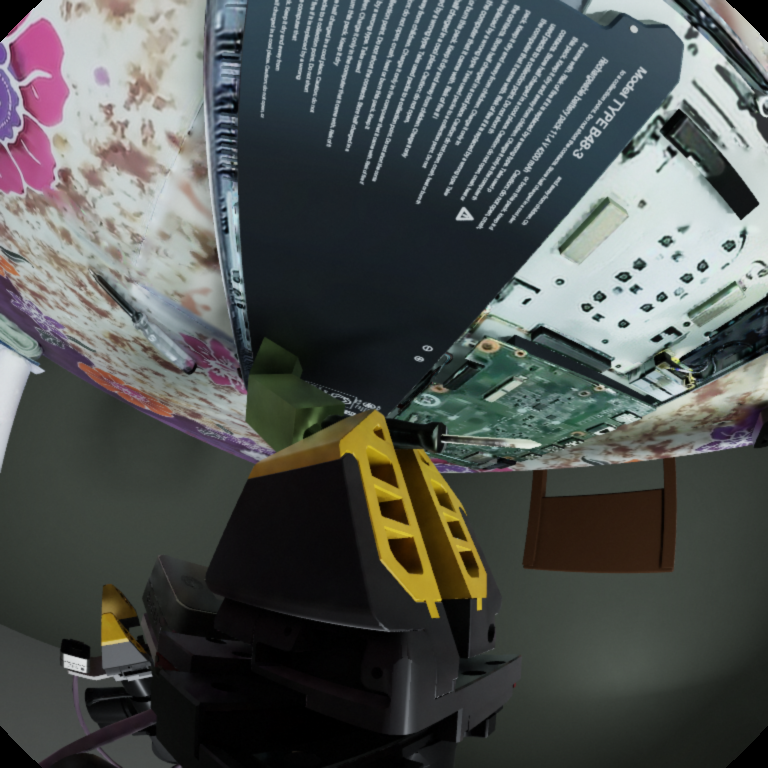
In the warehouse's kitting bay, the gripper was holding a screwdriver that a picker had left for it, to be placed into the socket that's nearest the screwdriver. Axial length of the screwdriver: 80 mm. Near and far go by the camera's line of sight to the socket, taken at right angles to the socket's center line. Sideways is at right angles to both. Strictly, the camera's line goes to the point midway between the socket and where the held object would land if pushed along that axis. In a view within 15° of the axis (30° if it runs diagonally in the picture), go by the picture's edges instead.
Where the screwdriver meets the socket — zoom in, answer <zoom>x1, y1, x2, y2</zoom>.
<zoom>270, 390, 370, 490</zoom>
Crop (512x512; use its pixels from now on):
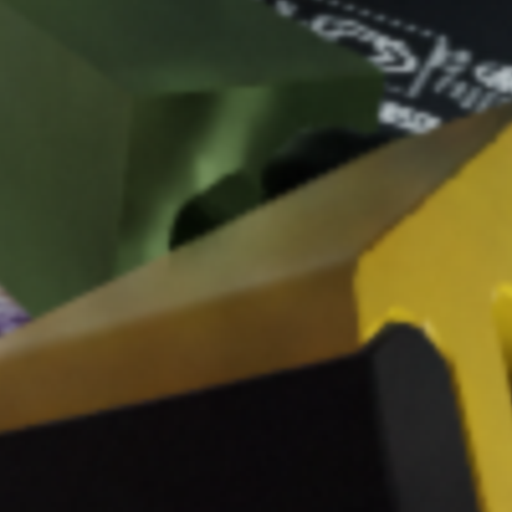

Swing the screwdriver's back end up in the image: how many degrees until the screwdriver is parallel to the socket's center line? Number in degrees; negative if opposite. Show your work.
Leading end at (294, 192)
10 mm back along its center line: (384, 201)
If it were straight, that would be at (374, 245)
The difference has a component of 41.2 px up in the image
At about 14.12 px/mm, that's 41.2 / 14.12 = 2.9 mm
Its back end leans asin(2.9 / 10) = 17° that way, so its leading end points down in the image
So: -17

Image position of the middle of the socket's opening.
(228, 240)

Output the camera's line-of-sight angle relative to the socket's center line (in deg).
42°

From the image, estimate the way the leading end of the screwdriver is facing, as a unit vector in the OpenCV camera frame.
[-0.75, 0.02, 0.67]

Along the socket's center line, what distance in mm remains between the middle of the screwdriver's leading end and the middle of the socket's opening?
3.8 mm

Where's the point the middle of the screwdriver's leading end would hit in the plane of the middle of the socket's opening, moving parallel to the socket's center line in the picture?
(266, 173)
